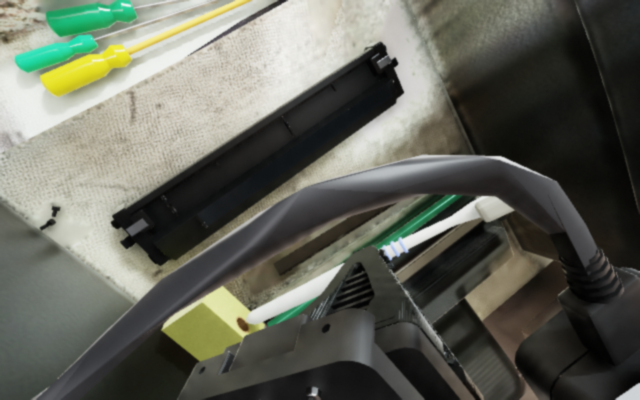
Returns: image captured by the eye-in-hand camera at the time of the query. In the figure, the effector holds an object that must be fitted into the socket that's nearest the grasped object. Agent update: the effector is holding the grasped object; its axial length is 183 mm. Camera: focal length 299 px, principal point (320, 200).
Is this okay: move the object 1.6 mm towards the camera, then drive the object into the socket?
Not yet. That move goes the wrong way. Tilt the object's rear end 4.4° up in the image, pivoting on its leading end. Shift the object 1.6 mm away from the camera. Then guide it straight in.
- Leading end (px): (247, 320)
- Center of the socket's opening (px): (242, 324)
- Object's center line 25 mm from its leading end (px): (275, 307)
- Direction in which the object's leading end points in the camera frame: [-0.80, 0.49, 0.34]
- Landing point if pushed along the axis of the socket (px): (240, 325)
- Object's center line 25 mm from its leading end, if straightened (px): (274, 304)
